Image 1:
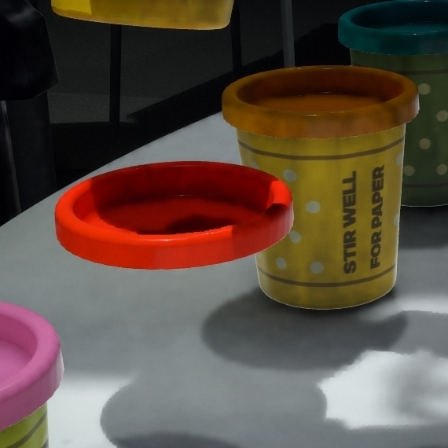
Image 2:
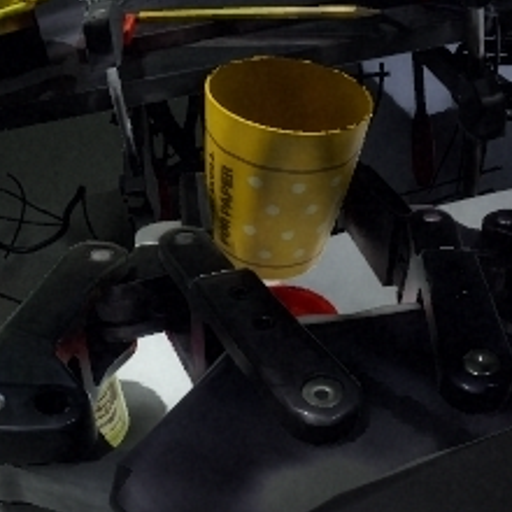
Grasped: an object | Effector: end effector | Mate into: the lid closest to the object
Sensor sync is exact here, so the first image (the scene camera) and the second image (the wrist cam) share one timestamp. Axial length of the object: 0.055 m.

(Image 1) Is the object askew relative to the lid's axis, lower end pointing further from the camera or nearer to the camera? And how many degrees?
9° nearer

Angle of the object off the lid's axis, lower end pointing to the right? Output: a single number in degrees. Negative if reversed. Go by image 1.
-10

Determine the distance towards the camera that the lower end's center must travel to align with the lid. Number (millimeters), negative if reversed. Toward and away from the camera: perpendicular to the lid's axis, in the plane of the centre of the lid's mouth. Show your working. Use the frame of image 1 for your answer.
Image 1: lower end at (139, 21), lid at (173, 197)
Image 2: lower end at (265, 243), lid at (272, 332)
Let g be the gap along the axis, d the offset away from image 1's camera, and s the offset to the right in image 1
s ≈ -4.2 mm
In image 1 it looks 37.1 mm out along the axis: 0.94 g + 0.33 d = 37.1
In image 2 it looks 1.4 mm across the axis (right is positive): 0.84 d + 0.55 s = 1.4
Solving: g = 37.9 mm, d = 4.4 mm
=> 4.4

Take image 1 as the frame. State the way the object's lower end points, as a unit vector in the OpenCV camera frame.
[-0.10, 0.98, 0.18]

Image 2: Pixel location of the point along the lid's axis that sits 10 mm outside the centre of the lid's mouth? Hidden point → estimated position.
(270, 314)

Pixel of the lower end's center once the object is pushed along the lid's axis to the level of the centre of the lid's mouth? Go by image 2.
(275, 320)

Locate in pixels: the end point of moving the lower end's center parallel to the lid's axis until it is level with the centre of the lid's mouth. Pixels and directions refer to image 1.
(153, 192)

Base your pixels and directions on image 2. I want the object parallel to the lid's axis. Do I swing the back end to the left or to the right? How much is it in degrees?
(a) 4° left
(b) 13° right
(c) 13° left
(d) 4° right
c
